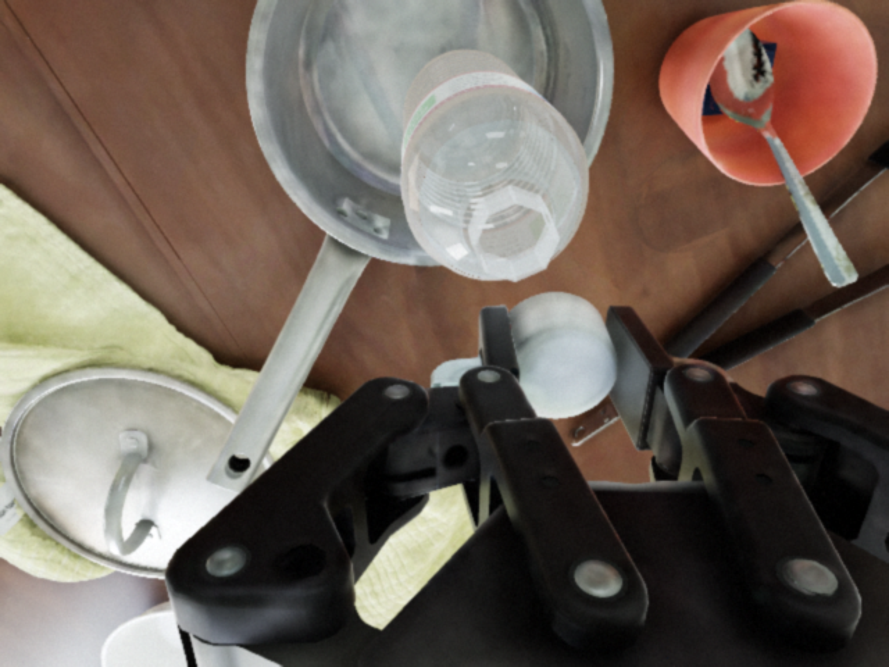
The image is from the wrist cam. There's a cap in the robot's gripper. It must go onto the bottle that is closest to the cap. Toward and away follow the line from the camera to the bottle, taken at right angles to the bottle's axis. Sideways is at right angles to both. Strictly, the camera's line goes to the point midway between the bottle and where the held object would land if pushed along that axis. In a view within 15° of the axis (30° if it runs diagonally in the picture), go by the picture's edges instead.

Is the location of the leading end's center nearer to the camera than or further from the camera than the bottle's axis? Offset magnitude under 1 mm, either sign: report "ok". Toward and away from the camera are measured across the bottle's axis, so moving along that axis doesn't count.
Further

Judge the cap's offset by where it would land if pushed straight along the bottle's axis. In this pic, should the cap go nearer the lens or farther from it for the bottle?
Nearer
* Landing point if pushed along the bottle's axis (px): (539, 311)
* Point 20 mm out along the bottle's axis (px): (527, 271)

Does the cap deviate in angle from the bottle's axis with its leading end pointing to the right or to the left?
Right
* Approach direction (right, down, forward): [-0.05, -0.49, 0.87]
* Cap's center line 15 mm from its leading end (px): (559, 371)
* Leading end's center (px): (550, 340)
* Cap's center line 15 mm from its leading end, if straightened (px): (562, 369)
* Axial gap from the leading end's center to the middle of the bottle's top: 16.7 mm
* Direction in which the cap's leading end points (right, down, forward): [-0.01, -0.52, 0.85]
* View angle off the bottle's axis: 23.2°
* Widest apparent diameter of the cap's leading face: 111 px
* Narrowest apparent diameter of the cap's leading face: 91 px
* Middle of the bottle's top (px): (515, 241)
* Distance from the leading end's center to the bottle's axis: 23.6 mm
